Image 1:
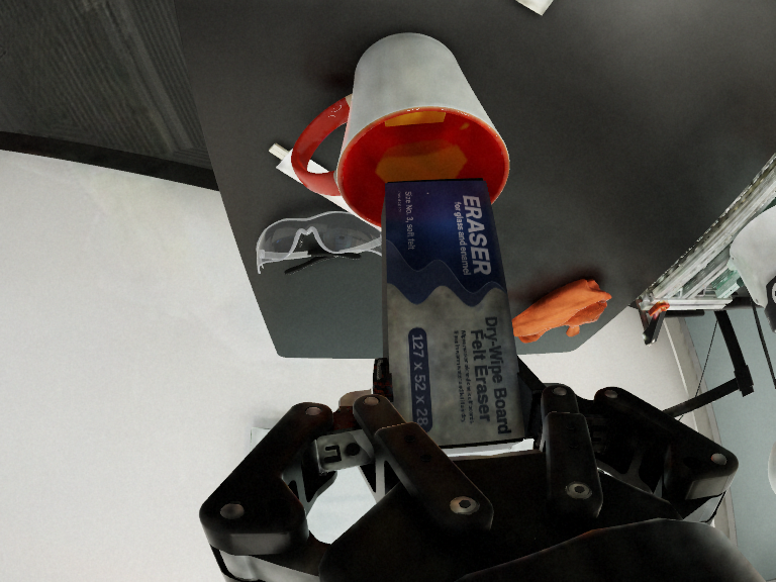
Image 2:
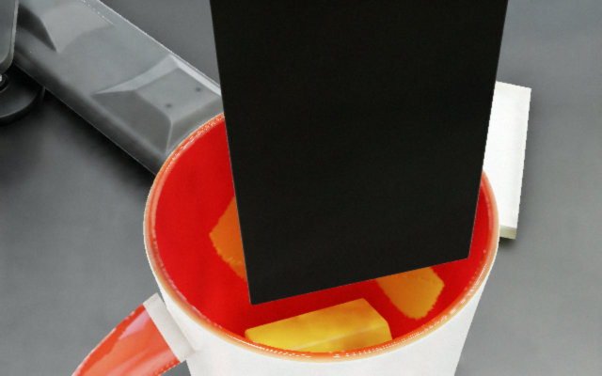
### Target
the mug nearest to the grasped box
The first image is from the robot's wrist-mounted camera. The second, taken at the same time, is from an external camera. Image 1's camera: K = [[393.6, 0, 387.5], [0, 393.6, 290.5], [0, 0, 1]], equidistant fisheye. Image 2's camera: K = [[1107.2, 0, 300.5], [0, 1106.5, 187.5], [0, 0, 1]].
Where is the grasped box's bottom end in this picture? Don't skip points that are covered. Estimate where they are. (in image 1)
(430, 197)
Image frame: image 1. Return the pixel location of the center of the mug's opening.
(424, 179)
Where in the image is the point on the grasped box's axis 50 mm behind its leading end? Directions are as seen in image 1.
(442, 278)
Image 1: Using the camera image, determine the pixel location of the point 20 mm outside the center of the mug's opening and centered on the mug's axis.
(429, 208)
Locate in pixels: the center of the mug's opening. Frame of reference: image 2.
(320, 209)
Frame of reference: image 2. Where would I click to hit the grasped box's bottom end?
(345, 236)
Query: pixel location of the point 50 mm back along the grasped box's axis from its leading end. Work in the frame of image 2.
(351, 94)
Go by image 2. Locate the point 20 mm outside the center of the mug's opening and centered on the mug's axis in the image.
(320, 155)
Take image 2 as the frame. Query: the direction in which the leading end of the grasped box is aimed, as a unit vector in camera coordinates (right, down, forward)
[0.01, 0.63, 0.77]
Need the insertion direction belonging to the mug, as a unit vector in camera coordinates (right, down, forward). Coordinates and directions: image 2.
[0.02, 0.66, 0.75]
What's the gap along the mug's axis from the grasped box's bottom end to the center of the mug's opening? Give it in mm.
1.8 mm
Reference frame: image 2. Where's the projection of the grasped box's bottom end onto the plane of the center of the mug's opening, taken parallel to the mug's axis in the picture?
(345, 241)
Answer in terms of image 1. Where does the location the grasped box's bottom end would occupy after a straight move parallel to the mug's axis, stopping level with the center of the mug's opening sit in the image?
(430, 194)
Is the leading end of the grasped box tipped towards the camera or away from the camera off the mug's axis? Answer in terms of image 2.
Away
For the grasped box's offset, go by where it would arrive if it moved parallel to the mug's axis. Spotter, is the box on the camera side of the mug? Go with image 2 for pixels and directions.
Yes
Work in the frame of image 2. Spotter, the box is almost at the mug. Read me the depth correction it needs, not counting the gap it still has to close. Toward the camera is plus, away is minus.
-10.1 mm
